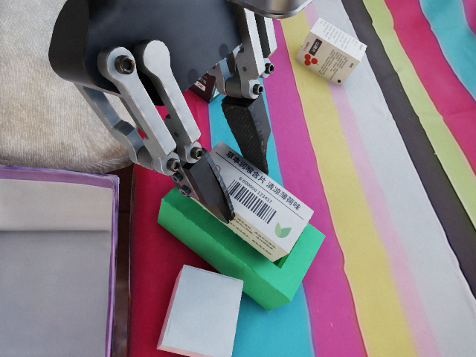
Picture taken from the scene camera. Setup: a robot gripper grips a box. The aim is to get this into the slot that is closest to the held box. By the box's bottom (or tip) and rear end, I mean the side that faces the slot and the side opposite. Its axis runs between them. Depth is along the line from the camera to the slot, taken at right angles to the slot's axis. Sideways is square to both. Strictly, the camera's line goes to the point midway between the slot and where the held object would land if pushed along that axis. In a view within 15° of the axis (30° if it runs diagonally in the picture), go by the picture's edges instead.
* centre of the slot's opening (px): [248, 215]
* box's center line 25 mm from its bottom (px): [252, 194]
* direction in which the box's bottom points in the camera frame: [-0.25, 0.43, 0.87]
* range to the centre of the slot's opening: 21.9 cm
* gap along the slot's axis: 6.5 mm
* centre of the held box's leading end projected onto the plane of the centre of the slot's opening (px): [238, 212]
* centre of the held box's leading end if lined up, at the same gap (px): [251, 211]
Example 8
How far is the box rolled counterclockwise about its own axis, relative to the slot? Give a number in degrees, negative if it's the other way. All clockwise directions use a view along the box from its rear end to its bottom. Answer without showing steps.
+1
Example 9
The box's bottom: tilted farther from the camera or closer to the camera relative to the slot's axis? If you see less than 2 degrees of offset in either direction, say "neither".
farther
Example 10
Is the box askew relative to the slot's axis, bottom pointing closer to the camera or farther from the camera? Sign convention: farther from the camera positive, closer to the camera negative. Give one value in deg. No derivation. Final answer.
+6
